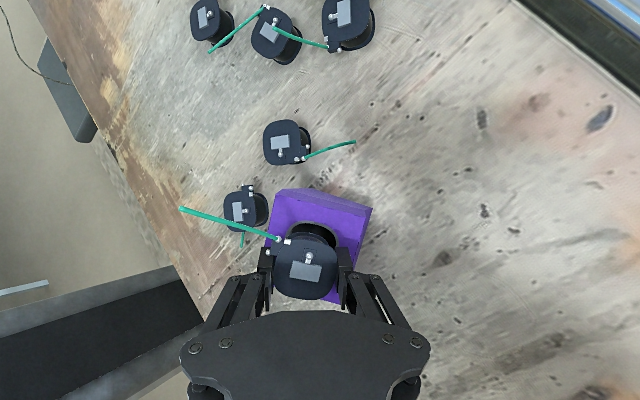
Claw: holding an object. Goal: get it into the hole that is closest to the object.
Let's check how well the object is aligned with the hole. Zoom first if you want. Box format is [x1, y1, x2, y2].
[250, 180, 380, 310]
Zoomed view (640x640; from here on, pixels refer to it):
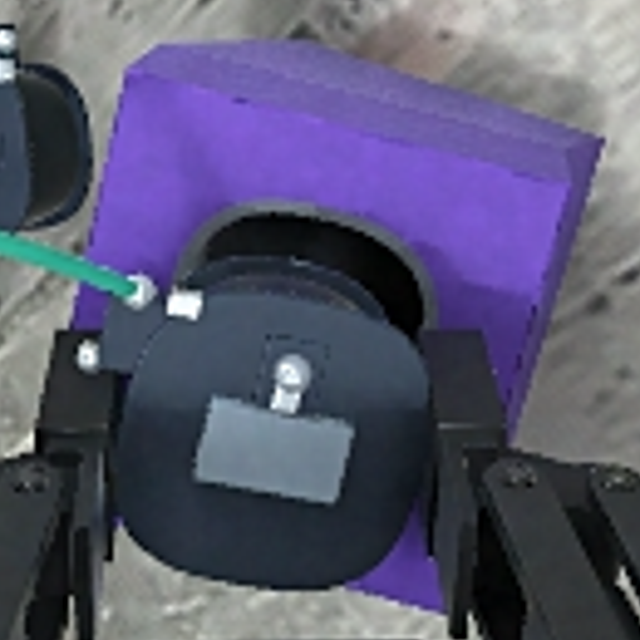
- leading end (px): (268,375)
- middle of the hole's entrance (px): (297,334)
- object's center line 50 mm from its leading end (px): (283,575)
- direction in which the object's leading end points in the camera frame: [-0.08, -0.19, 0.98]
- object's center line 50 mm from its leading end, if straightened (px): (192,579)
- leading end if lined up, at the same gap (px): (292,350)

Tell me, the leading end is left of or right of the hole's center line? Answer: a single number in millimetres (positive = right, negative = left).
-1.8

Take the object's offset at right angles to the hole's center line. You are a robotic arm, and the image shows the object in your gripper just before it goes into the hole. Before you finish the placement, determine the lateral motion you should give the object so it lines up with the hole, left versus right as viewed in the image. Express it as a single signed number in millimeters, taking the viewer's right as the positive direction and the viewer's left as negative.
+1.8 mm

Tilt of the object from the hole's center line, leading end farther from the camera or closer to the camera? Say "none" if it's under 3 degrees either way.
farther

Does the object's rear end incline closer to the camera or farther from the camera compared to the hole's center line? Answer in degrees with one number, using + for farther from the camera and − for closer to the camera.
-3.7

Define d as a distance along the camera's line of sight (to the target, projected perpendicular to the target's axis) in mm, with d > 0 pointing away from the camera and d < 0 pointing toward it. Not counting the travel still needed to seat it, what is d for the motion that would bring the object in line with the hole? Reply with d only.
-4.2

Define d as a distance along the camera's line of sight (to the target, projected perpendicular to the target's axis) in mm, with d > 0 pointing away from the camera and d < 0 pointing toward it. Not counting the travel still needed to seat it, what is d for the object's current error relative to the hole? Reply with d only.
4.2
